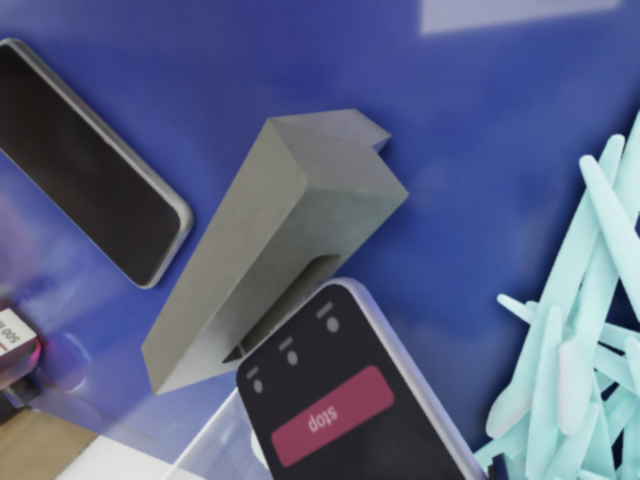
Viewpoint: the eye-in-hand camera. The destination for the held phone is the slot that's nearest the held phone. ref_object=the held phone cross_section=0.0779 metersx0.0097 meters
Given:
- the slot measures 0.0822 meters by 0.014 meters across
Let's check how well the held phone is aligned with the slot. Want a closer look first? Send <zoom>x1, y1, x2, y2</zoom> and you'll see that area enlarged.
<zoom>170, 160, 490, 480</zoom>
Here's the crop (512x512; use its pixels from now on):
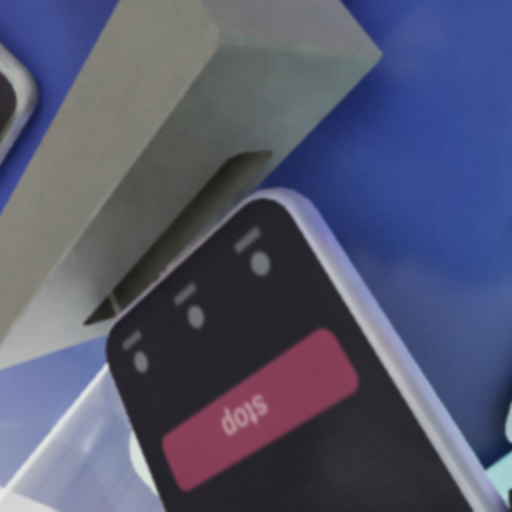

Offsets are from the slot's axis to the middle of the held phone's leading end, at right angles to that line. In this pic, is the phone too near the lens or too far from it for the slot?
Too far

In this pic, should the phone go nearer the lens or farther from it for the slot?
Nearer

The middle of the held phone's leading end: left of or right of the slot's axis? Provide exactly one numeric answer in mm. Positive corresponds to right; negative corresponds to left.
+2.9

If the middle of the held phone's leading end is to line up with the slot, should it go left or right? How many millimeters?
2.9 mm left

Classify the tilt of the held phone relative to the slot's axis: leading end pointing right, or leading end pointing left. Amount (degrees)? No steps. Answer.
1° left

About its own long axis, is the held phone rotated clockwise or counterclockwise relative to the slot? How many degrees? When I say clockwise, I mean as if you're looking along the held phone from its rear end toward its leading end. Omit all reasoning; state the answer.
8° clockwise

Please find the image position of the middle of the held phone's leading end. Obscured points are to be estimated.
x=183, y=260

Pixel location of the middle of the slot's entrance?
x=166, y=250

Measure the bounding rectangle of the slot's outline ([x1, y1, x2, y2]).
[79, 149, 277, 328]

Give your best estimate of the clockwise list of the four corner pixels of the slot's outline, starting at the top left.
x=232, y=153, x=277, y=149, x=121, y=315, x=79, y=328

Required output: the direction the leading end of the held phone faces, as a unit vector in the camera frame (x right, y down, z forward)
[-0.48, -0.77, 0.43]

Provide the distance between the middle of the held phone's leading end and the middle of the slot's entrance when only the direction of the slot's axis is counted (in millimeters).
3.5

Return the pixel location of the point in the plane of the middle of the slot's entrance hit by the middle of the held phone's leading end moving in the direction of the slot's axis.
x=177, y=248

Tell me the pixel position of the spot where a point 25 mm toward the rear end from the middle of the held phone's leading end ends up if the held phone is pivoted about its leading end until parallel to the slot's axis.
x=227, y=352
